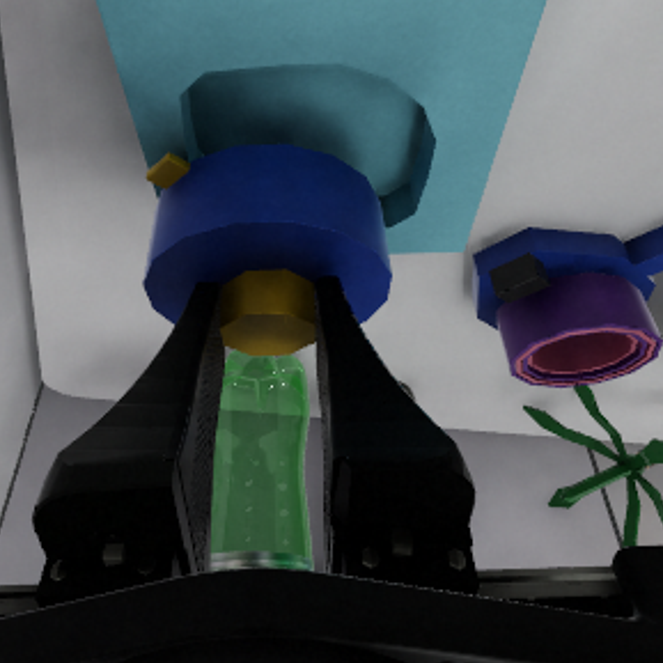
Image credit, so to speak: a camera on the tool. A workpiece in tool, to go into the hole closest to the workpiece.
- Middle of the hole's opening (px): [310, 161]
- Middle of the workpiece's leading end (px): [268, 219]
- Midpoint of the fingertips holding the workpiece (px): [269, 307]
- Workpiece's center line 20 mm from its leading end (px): [268, 274]
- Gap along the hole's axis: 4 mm
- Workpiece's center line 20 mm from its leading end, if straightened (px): [267, 273]
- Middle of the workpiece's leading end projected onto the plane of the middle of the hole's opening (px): [269, 210]
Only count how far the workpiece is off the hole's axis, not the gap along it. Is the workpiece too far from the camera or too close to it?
Too far from the camera, by 24 mm.
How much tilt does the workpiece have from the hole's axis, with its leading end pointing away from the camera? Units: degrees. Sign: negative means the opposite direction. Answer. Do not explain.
-1
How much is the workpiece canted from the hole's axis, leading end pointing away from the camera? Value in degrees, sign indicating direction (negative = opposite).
-1
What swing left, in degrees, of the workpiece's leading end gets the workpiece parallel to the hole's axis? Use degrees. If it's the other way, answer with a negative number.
-1
